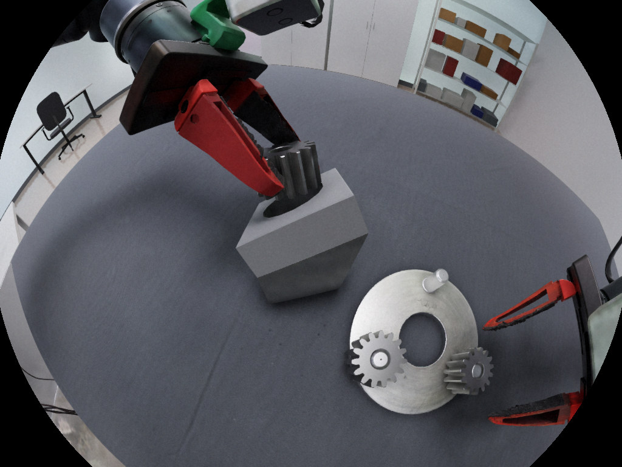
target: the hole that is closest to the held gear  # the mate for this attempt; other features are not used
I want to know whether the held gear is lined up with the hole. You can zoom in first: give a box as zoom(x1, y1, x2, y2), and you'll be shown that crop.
zoom(240, 130, 360, 250)
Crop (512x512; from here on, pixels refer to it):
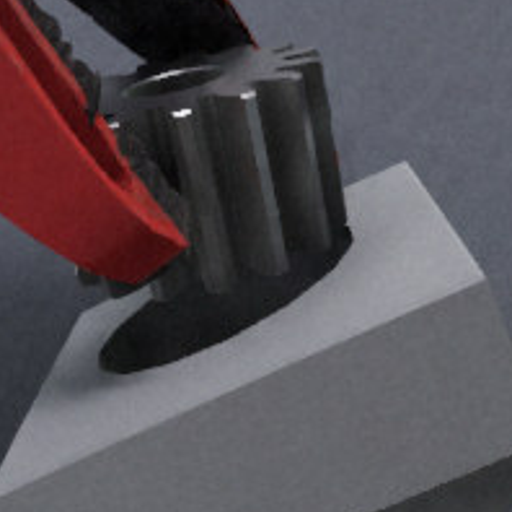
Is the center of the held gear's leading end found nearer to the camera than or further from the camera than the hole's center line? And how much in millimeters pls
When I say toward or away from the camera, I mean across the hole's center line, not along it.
1.5 mm nearer
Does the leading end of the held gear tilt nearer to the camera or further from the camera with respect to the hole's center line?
further
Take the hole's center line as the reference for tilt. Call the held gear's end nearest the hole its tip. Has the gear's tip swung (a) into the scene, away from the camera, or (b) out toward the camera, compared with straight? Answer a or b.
a
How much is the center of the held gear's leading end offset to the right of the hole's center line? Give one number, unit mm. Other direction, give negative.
2.3
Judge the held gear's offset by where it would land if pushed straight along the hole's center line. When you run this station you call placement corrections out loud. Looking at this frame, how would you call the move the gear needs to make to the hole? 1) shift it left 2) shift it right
1
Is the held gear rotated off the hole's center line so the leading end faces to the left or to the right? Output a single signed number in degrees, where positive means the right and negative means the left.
-14
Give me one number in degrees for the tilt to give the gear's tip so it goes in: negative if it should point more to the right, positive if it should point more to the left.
-14°
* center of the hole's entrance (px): [222, 292]
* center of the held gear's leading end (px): [210, 238]
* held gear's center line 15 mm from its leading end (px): [190, 146]
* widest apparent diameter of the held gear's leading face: 275 px
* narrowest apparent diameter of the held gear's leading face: 98 px
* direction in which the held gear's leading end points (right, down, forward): [0.17, 0.81, 0.56]
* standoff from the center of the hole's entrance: 9.0 mm
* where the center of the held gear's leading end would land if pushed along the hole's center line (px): [236, 288]
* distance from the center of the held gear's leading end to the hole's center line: 2.8 mm
